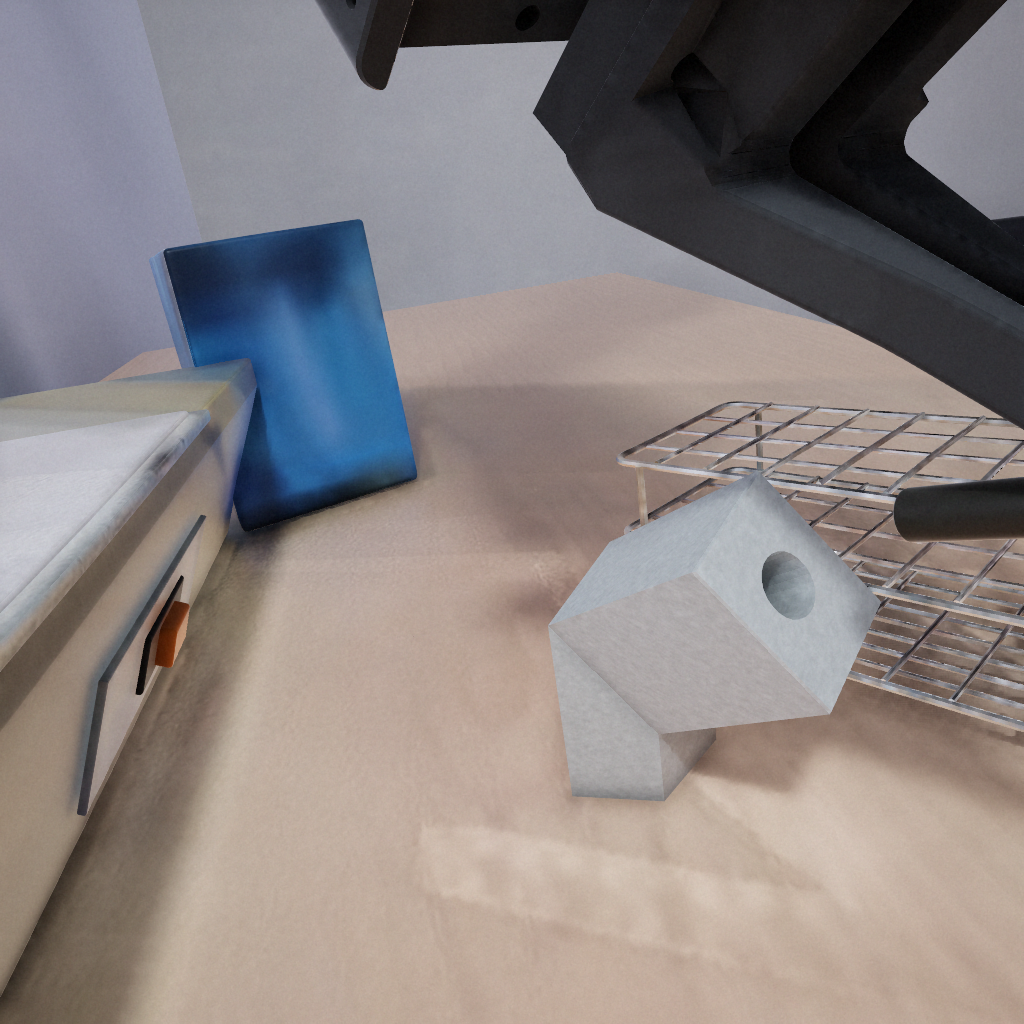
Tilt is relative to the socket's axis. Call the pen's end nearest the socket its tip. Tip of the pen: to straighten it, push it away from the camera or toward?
Away

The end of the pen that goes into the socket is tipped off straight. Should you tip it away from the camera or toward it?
away

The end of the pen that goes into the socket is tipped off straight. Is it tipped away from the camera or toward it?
toward

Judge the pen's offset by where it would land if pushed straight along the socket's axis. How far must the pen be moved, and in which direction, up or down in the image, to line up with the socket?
5 mm down

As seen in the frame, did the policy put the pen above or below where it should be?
Above

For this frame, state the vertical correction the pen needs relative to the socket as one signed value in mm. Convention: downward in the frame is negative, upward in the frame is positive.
-5 mm

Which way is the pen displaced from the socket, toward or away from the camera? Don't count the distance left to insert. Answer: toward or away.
toward

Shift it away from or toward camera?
Away

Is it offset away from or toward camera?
Toward

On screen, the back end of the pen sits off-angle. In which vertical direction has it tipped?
Down

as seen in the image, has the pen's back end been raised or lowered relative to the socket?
it's been lowered.
